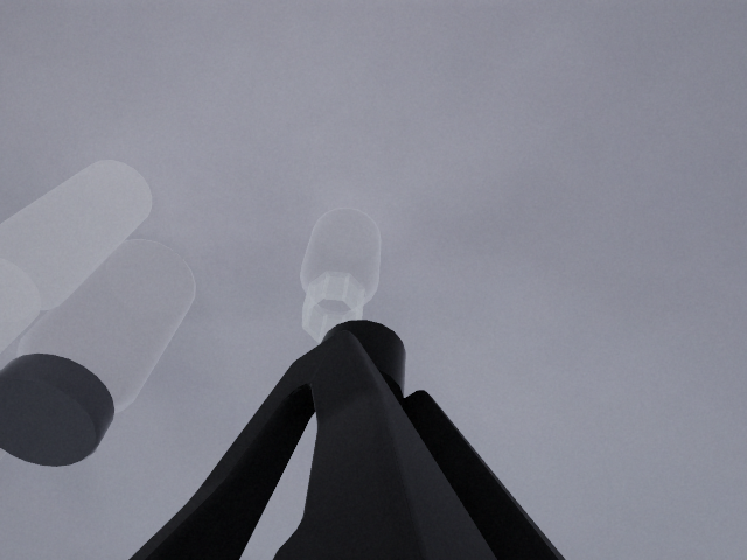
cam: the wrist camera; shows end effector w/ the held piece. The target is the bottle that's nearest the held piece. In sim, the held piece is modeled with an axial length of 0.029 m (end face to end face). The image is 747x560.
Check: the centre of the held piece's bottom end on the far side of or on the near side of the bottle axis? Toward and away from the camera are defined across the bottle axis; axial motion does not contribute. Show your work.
Leading end at x=363, y=352, bottle at x=331, y=320
Gap along the axis ≈ 6.8 mm
Pushed straight on, it lands at x=364, y=334
Its miss has a component of 10.2 px to the far side
Scale that way ≈ 3.71 px/mm
Offset = 10.2 / 3.71 = 2.7 mm
=> far side
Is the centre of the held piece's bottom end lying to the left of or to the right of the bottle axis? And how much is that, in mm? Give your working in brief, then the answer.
Leading end at x=363, y=352, bottle at x=331, y=320
Gap along the axis ≈ 6.8 mm
Pushed straight on, it lands at x=364, y=334
Its miss has a component of 34.5 px right
Scale that way ≈ 4.49 px/mm
Offset = 34.5 / 4.49 = 7.7 mm
=> right, 7.7 mm
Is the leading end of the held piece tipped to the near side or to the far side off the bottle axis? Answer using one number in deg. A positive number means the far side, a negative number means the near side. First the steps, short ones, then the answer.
If it were straight, the held piece would be seen about 37° from end-on
It's seen about 42° from end-on
Its back end leans 42 - 37 = 5° to the far side, so its leading end points to the near side
=> -5
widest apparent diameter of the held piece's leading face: 85 px
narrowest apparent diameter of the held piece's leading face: 64 px
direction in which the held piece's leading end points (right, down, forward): [0.09, -0.56, 0.82]
